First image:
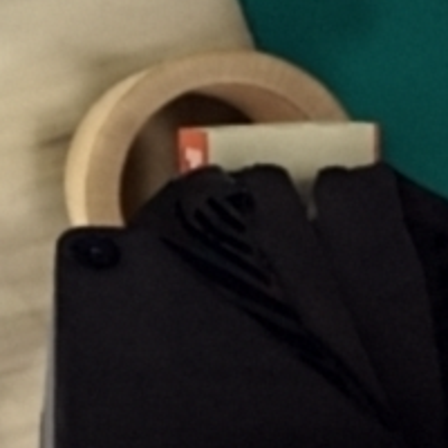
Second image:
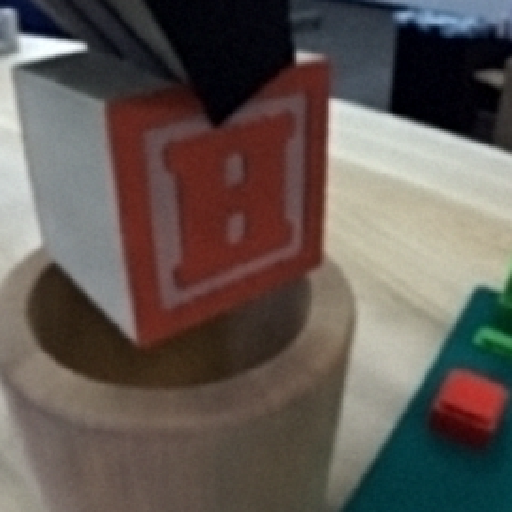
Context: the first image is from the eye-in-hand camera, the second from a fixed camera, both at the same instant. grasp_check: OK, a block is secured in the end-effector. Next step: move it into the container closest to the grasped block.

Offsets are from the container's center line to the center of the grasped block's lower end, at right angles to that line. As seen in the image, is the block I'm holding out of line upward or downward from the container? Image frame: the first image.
downward

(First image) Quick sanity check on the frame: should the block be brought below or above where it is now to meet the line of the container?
Above

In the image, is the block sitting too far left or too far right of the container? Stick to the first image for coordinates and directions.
Right

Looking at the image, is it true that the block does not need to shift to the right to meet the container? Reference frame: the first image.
Yes

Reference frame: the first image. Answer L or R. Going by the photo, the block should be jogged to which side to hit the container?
L
